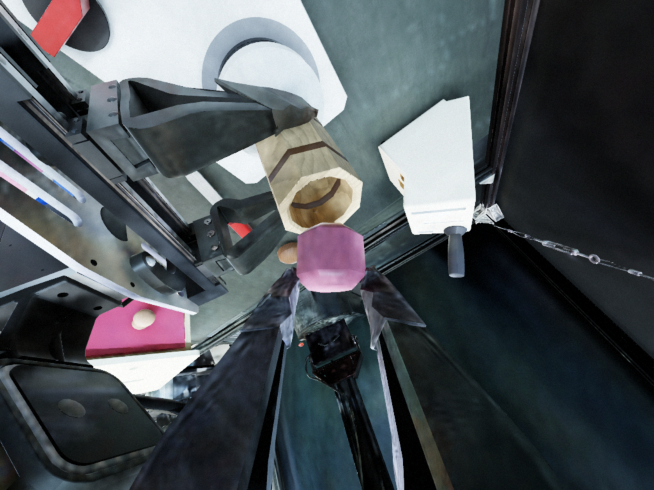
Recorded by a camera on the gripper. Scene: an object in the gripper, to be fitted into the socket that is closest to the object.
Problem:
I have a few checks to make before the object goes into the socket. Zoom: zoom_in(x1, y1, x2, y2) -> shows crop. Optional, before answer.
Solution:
zoom_in(250, 130, 430, 310)
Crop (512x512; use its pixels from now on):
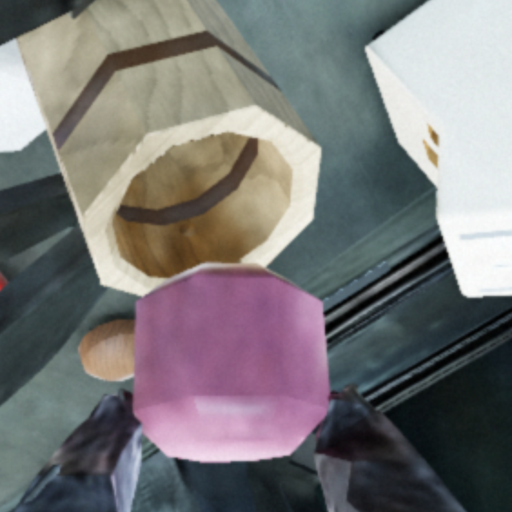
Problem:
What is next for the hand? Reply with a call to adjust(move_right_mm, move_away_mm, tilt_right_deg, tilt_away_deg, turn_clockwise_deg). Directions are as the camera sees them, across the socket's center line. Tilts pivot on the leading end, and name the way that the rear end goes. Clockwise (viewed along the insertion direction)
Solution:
adjust(2.6, 4.4, 22, -8, 0)
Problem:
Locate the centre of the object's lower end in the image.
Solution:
(226, 289)
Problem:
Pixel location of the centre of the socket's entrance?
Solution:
(209, 217)
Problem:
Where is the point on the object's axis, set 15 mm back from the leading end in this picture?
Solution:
(229, 382)
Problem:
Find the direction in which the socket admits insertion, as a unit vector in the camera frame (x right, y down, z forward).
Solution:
[-0.35, -0.77, 0.53]
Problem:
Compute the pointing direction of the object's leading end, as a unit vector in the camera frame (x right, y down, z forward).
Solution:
[-0.02, -0.93, 0.36]
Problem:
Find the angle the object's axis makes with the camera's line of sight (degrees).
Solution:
66
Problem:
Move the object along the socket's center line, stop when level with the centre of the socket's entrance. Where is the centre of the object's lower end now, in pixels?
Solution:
(187, 209)
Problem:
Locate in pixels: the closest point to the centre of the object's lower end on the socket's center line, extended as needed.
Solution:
(248, 295)
